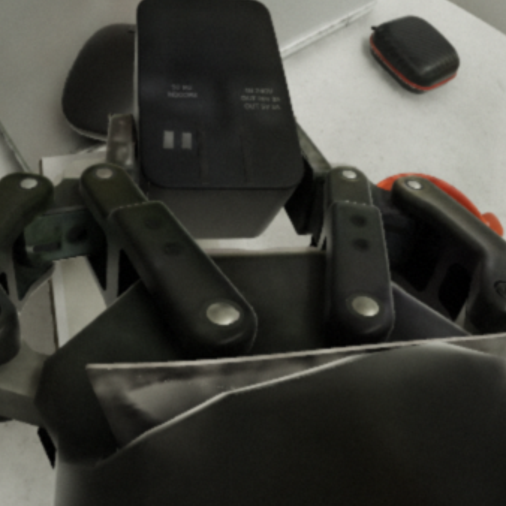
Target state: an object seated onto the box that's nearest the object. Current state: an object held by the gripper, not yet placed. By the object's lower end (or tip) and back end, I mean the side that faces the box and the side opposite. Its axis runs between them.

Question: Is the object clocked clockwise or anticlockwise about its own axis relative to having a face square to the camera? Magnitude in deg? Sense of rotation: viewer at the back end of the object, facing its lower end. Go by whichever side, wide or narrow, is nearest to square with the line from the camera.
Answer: 17° anticlockwise

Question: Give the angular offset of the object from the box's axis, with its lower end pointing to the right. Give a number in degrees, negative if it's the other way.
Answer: -1

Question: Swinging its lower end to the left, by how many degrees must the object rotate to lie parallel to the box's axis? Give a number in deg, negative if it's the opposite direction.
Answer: -1

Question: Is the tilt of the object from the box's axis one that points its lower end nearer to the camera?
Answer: no

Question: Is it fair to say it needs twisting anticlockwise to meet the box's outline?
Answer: Yes

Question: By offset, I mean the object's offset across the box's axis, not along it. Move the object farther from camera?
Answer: No
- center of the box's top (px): (154, 278)
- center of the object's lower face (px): (197, 144)
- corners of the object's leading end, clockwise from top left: (133, 64), (246, 67), (270, 239), (133, 239)
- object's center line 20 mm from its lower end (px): (205, 114)
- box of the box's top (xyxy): [36, 135, 293, 456]
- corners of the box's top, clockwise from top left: (36, 157), (215, 135), (293, 414), (64, 456)
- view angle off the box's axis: 21°
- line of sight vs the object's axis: 32°
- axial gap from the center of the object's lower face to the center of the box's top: 39.9 mm
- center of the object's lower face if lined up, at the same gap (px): (163, 235)
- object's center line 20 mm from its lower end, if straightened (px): (205, 110)
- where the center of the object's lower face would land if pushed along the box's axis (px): (185, 197)
